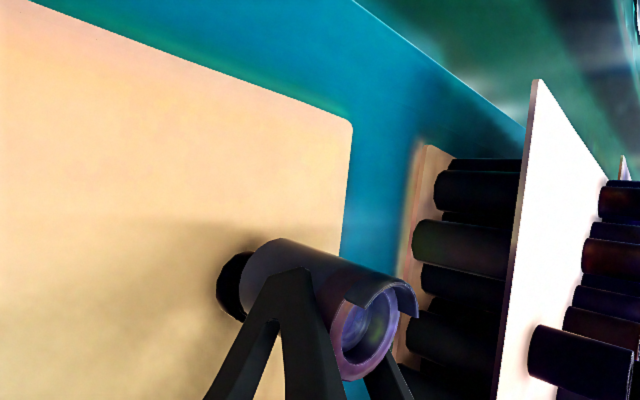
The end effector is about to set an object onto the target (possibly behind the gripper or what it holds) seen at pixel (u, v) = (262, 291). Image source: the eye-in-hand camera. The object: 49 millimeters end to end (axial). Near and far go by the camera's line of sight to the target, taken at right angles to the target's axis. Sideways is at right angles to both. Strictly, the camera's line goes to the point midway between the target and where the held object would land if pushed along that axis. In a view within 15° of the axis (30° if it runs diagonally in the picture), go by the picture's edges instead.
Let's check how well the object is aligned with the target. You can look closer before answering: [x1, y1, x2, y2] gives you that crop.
[150, 130, 420, 400]
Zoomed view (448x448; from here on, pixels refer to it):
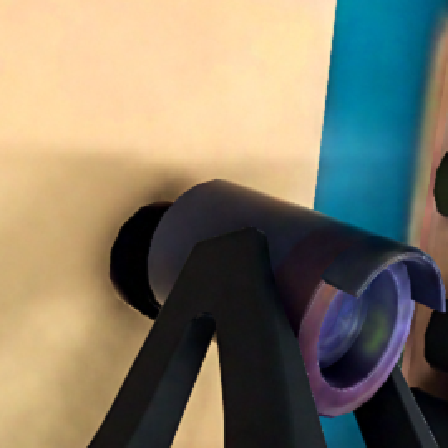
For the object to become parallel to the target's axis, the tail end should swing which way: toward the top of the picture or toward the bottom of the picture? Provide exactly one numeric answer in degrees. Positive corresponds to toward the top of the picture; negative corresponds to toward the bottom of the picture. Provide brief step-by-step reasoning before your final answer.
Leading end at [208, 247]
30 mm back along its center line: [306, 298]
If it were straight, that would be at [311, 287]
The difference has a component of 12.6 px toward the bottom of the picture
At about 5.73 px/mm, that's 12.6 / 5.73 = 2.2 mm
Its tail end leans asin(2.2 / 30) = 4° that way, so its leading end points toward the top of the picture
Final answer: +4
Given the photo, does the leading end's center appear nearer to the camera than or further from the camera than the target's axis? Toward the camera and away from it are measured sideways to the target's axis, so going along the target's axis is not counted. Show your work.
Leading end at [208, 247], target at [186, 267]
Gap along the axis ≈ 1.6 mm
Pushed straight on, it lands at [203, 245]
Its miss has a component of 7.2 px further from the camera
Scale that way ≈ 3.52 px/mm
Offset = 7.2 / 3.52 = 2.0 mm
Final answer: Further
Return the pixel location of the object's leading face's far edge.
[253, 267]
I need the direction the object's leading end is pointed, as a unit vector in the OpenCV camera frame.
[-0.67, -0.15, 0.72]
